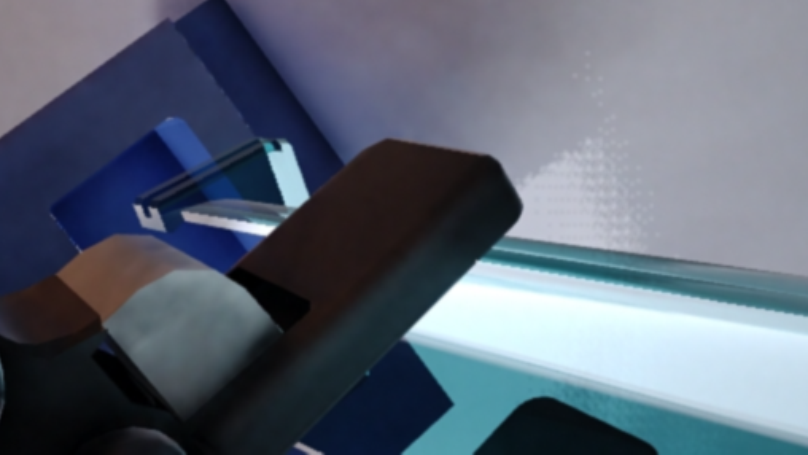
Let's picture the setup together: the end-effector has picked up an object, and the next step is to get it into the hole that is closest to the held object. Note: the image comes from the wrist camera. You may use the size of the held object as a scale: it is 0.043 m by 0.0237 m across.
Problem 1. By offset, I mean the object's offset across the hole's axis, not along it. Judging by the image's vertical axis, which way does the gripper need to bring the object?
Up
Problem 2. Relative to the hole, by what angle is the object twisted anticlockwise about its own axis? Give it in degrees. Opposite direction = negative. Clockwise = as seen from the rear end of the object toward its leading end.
-13
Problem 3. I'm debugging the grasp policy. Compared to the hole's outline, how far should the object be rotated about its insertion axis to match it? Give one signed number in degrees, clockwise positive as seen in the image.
-13°
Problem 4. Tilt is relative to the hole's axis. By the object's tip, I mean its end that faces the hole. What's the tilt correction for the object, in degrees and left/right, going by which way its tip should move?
19° right
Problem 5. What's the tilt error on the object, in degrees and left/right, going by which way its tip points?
19° left
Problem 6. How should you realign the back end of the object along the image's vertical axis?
Tilt it up
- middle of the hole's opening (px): (196,266)
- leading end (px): (246,290)
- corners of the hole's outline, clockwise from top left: (46,209), (177,111), (333,318), (214,419)
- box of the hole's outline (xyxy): [46, 111, 333, 419]
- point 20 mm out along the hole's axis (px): (219,279)
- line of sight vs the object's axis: 33°
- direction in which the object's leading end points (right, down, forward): [-0.58, -0.04, 0.81]
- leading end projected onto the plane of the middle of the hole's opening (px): (221,276)
